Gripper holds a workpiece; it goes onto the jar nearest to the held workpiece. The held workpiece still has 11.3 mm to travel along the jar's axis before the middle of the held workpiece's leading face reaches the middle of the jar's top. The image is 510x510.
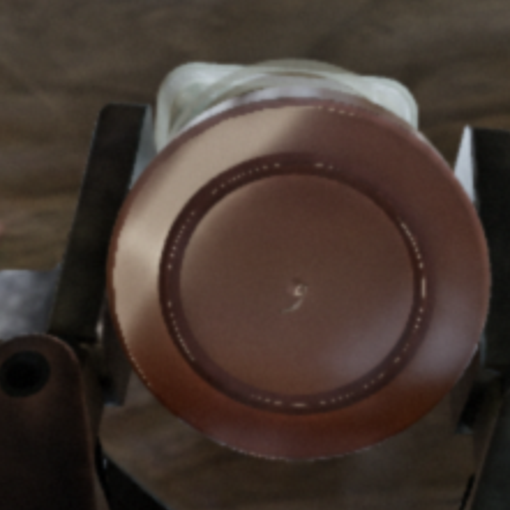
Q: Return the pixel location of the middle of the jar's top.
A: (293, 197)
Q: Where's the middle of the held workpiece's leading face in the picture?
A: (297, 257)
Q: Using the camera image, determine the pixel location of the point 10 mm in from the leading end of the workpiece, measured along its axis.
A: (296, 281)
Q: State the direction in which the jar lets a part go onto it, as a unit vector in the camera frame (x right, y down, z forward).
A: [-0.04, 0.03, 1.00]
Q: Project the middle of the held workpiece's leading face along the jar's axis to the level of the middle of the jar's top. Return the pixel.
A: (290, 255)
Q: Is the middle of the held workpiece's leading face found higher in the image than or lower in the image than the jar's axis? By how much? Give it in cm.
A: 0.79 cm lower
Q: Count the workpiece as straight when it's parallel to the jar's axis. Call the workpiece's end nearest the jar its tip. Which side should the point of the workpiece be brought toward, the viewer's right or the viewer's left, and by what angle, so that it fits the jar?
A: The viewer's left, 6°
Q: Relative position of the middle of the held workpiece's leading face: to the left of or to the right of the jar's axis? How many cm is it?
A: 0.04 cm left
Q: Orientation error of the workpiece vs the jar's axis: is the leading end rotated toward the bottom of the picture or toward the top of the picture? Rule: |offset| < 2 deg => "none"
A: Up
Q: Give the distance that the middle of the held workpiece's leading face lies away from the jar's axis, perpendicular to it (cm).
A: 0.79
